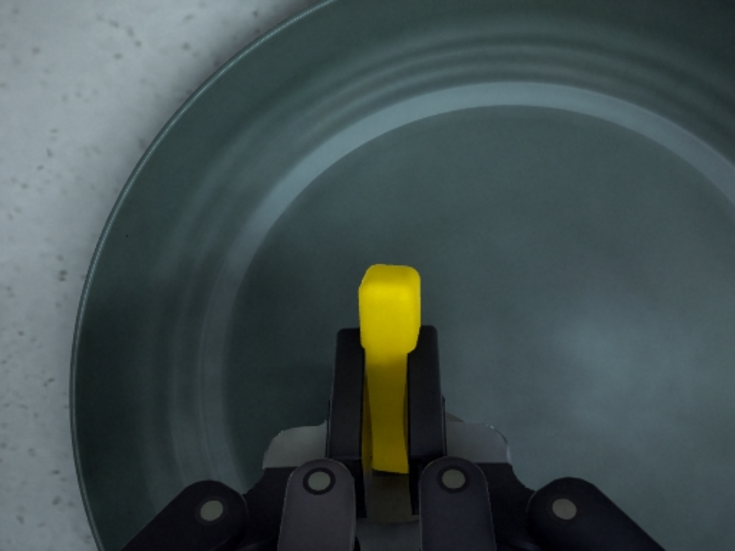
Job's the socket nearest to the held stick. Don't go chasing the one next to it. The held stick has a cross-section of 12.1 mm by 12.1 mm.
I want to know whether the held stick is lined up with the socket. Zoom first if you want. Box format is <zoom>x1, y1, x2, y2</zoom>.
<zoom>290, 250, 540, 500</zoom>
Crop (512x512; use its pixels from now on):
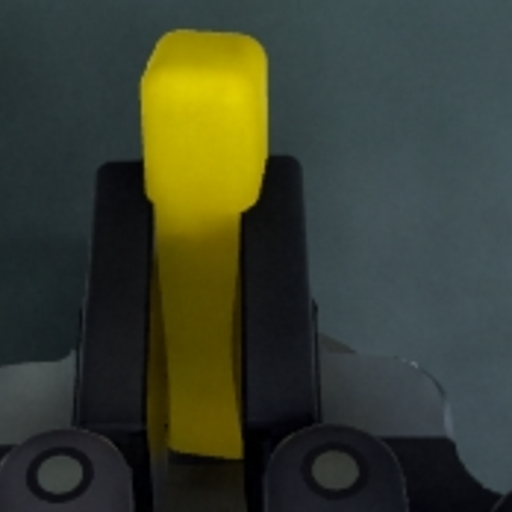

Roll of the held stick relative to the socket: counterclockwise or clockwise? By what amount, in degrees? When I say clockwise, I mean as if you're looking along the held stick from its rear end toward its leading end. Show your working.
Across its leading end, its midline runs from [168, 423] to [261, 435]
Matched to the socket, that would run from [167, 429] to [261, 429]
So it's rolled about 9° clockwise
=> Clockwise, 9 degrees

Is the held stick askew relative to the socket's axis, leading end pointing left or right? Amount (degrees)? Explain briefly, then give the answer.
Leading end at [214, 429]
50 mm back along its center line: [204, 74]
If it were straight, that would be at [174, 55]
The difference has a component of 26.6 px right
At about 9.55 px/mm, that's 26.6 / 9.55 = 2.8 mm
Its rear end leans asin(2.8 / 50) = 3° that way, so its leading end points left
=> Left, 3 degrees

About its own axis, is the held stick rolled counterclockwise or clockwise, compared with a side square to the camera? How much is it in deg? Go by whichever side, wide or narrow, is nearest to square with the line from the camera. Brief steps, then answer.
Across its leading end, its midline runs from [168, 423] to [261, 435]
Square to the camera, that would run from [167, 430] to [261, 428]
So it's rolled about 11° clockwise
=> Clockwise, 11 degrees

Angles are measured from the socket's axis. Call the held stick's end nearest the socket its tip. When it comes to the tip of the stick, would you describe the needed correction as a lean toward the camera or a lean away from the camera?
Toward

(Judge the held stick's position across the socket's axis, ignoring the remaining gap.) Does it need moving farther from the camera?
Yes.

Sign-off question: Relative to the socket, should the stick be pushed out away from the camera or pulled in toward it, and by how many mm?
Out away from the camera, 3.7 mm

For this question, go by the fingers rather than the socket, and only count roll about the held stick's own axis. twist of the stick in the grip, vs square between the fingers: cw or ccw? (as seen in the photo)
cw

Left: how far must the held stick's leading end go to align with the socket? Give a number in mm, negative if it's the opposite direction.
0.1

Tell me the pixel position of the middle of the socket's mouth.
[213, 425]

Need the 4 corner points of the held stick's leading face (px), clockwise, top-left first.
[177, 391], [267, 402], [254, 469], [159, 457]

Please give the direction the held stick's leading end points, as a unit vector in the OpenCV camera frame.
[0.04, 0.86, 0.50]

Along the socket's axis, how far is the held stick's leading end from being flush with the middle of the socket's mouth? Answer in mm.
2.4 mm

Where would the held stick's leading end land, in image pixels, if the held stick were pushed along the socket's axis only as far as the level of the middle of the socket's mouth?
[216, 445]

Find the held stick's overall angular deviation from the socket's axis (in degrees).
6 degrees
